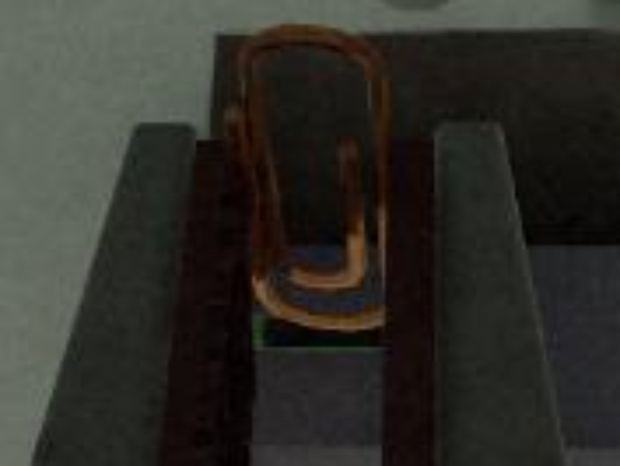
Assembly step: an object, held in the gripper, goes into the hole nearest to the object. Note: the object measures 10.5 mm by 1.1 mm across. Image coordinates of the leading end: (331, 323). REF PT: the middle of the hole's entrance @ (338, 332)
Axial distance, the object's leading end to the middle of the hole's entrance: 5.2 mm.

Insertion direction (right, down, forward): [0.08, 0.36, 0.93]
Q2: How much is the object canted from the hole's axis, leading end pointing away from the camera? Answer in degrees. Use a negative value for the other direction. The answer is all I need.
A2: -4
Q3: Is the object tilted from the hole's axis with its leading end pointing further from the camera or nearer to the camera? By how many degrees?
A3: Nearer, 4 deg
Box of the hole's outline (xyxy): [259, 317, 418, 347]
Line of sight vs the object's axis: 21 deg
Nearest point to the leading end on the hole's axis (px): (336, 311)
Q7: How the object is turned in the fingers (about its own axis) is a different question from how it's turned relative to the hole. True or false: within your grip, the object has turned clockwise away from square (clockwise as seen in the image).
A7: True
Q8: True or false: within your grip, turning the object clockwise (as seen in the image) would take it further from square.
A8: True
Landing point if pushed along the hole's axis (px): (333, 343)
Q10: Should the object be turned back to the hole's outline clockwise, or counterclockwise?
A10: counterclockwise
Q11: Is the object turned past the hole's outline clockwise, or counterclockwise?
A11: clockwise
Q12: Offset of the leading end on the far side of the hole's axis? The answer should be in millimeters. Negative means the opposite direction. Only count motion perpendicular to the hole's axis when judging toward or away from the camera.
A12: -0.8
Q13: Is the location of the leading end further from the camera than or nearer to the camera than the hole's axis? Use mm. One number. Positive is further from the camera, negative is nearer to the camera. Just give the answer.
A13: -0.8
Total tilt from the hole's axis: 4 deg
